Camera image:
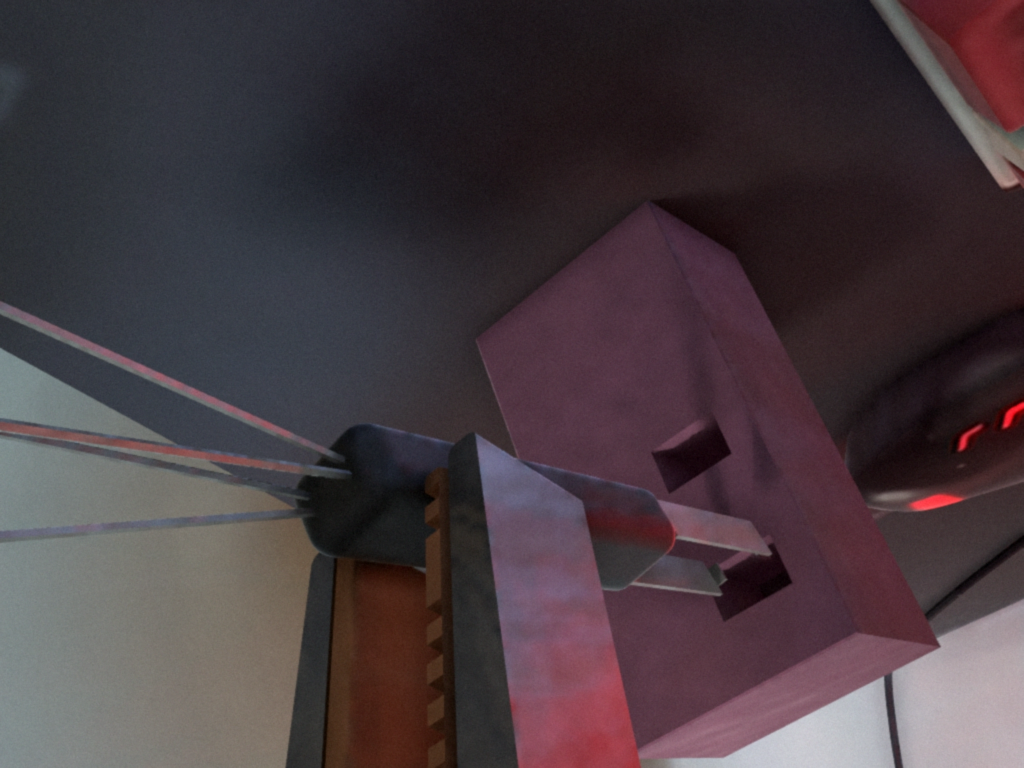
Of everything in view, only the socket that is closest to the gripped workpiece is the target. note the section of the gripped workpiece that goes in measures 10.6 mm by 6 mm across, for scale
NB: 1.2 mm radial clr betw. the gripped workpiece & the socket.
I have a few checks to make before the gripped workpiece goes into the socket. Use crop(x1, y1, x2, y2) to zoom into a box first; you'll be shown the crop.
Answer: crop(560, 440, 850, 730)
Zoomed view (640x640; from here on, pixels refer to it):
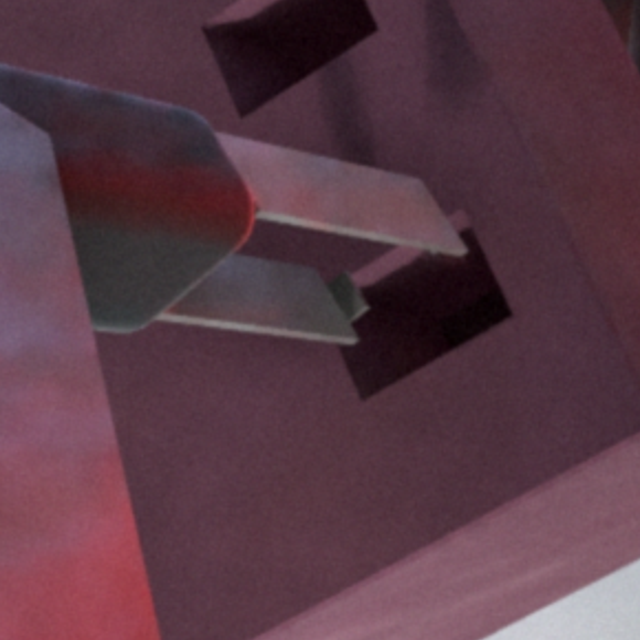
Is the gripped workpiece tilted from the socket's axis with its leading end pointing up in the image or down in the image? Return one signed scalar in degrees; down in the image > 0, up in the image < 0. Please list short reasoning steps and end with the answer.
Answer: Leading end at (390, 262)
30 mm back along its center line: (141, 218)
If it were straight, that would be at (138, 203)
The difference has a component of 14.0 px down in the image
At about 16.92 px/mm, that's 14.0 / 16.92 = 0.8 mm
Its rear end leans asin(0.8 / 30) = 2° that way, so its leading end points up in the image
Final answer: -2
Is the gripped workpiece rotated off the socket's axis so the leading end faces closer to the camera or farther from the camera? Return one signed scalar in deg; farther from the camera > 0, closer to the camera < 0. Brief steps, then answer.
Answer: Leading end at (390, 262)
30 mm back along its center line: (141, 218)
If it were straight, that would be at (138, 203)
The difference has a component of 5.9 px closer to the camera
At about 13.8 px/mm, that's 5.9 / 13.8 = 0.4 mm
Its rear end leans asin(0.4 / 30) = 1° that way, so its leading end points farther from the camera
Final answer: +1
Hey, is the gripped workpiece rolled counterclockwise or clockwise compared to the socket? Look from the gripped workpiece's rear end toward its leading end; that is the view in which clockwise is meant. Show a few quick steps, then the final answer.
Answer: Across its leading end, its midline runs from (334, 308) to (447, 215)
Matched to the socket, that would run from (329, 299) to (452, 224)
So it's rolled about 8° counterclockwise
Final answer: counterclockwise
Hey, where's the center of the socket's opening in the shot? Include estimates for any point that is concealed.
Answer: (412, 305)
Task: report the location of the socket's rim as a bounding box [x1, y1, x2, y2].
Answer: [316, 207, 513, 402]
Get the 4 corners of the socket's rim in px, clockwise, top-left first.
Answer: (316, 296), (462, 207), (513, 315), (361, 402)
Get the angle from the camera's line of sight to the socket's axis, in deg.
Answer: 29
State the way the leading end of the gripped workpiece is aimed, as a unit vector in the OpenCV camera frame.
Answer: [0.63, 0.20, 0.75]
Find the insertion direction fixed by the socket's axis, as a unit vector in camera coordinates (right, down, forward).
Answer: [0.64, 0.23, 0.74]
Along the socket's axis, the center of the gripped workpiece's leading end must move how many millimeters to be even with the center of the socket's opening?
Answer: 4.3 mm
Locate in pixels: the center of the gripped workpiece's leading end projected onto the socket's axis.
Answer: (380, 298)
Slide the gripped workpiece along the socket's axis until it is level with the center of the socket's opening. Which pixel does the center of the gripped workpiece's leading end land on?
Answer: (421, 270)
